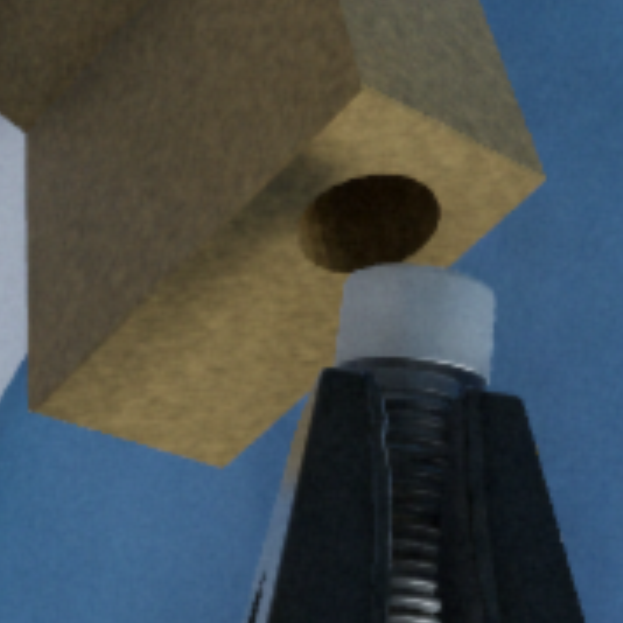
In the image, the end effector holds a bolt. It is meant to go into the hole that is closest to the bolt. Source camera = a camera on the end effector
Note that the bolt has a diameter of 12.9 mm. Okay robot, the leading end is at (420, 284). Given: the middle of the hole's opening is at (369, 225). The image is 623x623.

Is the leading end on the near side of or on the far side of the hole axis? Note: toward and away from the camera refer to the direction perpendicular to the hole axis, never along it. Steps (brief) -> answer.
Leading end at (420, 284), hole at (369, 225)
Gap along the axis ≈ 13.3 mm
Pushed straight in, it lands at (390, 171)
Its miss has a component of 46.4 px to the near side
Scale that way ≈ 7.08 px/mm
Offset = 46.4 / 7.08 = 6.6 mm
Answer: Near side
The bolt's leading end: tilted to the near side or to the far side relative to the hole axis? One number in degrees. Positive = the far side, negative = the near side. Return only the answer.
-20
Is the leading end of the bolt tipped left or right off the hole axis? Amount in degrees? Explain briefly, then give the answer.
Leading end at (420, 284)
20 mm back along its center line: (396, 534)
If it were straight, that would be at (476, 494)
The difference has a component of 89.5 px left
At about 13.06 px/mm, that's 89.5 / 13.06 = 6.9 mm
Its back end leans asin(6.9 / 20) = 20° that way, so its leading end points right
Answer: 20 degrees right
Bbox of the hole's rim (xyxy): [296, 173, 440, 273]
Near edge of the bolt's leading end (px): (405, 260)
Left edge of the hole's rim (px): (297, 244)
